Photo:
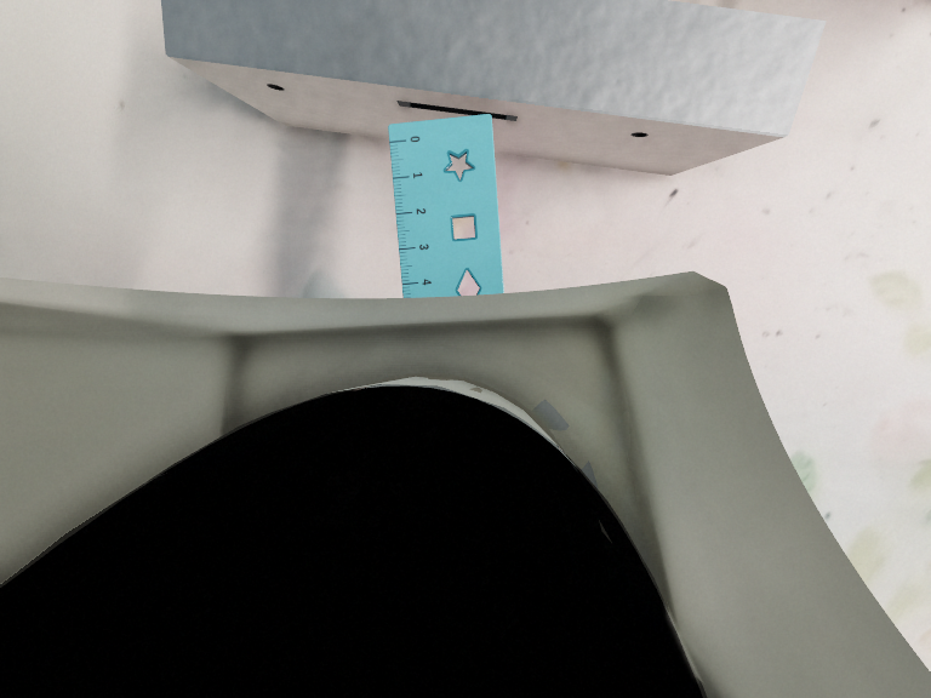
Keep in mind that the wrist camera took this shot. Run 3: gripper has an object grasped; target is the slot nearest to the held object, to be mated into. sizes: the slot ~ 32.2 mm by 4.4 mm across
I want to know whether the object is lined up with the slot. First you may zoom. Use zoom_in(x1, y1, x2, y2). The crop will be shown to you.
zoom_in(150, 0, 560, 410)
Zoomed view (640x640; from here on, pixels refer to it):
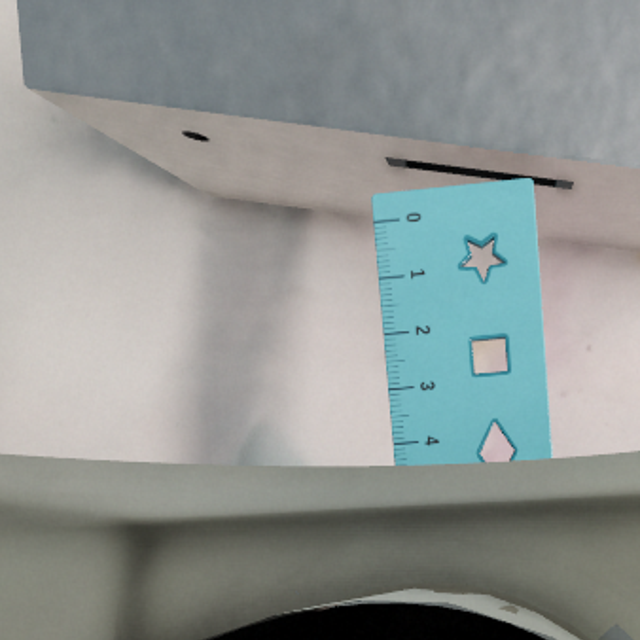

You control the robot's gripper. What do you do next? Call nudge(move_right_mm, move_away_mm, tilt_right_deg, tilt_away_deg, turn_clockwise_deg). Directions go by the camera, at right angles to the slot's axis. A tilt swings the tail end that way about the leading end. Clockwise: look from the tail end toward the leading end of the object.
nudge(5.1, 19.2, -10, 14, 0)
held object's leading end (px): (451, 187)
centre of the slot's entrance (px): (479, 173)
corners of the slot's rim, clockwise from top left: (401, 159), (556, 180), (555, 186), (405, 167)
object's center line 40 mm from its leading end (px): (469, 410)
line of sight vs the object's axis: 62°
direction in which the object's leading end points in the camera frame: [-0.08, -1.00, -0.06]
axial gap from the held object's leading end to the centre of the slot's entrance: 8.4 mm
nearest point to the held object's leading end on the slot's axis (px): (475, 217)
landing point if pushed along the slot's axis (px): (456, 134)
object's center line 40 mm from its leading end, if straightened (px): (430, 412)
